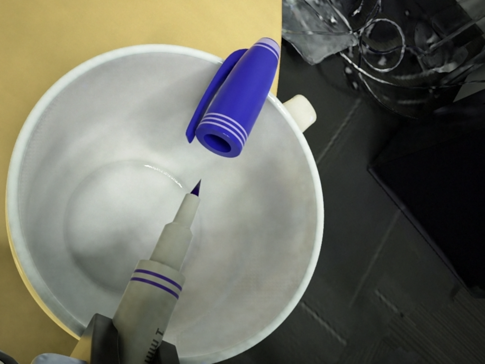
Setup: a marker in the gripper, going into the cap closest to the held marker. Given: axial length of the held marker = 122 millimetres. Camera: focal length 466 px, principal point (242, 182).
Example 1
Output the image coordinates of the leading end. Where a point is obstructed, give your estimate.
(201, 178)
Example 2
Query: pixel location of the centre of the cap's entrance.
(217, 143)
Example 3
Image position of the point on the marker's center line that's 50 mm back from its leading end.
(142, 317)
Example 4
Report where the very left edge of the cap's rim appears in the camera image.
(203, 136)
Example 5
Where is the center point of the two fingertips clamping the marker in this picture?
(118, 360)
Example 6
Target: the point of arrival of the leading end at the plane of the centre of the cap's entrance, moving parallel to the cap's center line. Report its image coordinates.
(220, 142)
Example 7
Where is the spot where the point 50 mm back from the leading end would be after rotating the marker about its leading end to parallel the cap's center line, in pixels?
(129, 313)
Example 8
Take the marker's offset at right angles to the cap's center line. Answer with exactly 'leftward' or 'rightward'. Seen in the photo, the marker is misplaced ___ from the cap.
rightward
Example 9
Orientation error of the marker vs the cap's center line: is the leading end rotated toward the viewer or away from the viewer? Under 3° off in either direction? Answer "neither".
Away
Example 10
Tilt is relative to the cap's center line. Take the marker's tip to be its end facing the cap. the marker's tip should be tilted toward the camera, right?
yes
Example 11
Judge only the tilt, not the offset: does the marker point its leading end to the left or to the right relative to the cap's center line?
Left
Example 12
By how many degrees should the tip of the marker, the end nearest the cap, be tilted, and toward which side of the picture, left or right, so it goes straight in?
4° to the right
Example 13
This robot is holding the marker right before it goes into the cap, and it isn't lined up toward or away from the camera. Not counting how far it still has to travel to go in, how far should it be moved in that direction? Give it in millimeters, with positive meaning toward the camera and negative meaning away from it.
-1.6 mm
